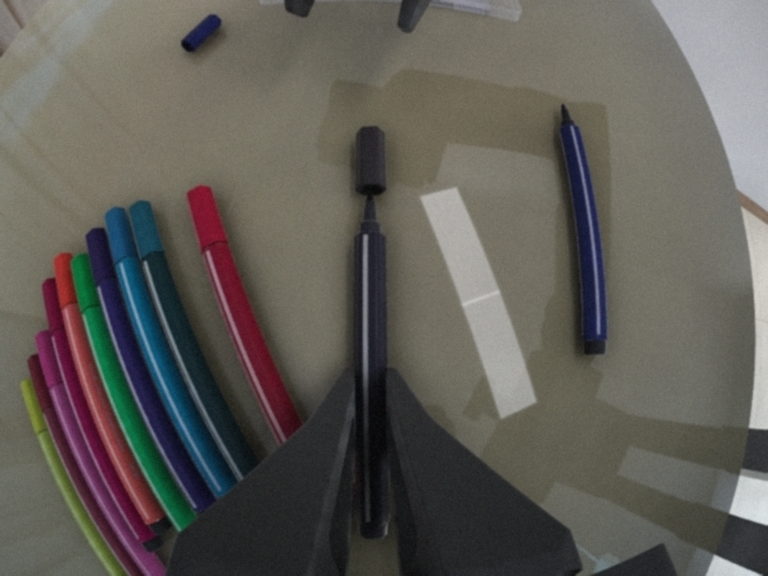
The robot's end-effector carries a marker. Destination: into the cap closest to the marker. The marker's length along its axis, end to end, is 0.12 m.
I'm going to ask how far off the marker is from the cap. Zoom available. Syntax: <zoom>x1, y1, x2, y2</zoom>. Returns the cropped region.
<zoom>320, 160, 430, 270</zoom>
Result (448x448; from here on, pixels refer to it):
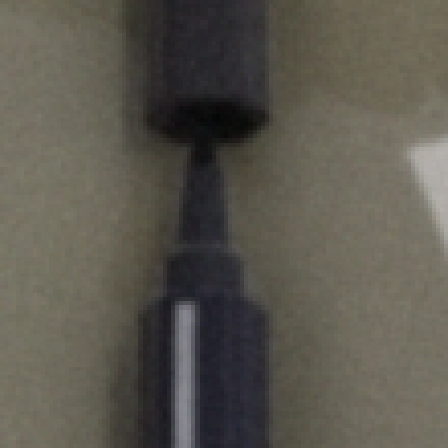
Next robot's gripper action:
It's lined up and straight, so slide it straight in.
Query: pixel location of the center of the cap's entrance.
(207, 122)
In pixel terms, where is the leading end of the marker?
(204, 127)
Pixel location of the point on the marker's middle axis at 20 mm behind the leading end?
(203, 337)
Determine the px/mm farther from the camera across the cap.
5.1
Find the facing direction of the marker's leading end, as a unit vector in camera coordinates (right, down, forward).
[-0.01, -0.97, 0.22]
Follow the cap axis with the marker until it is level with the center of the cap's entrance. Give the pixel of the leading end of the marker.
(204, 118)
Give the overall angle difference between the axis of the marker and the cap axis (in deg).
2°
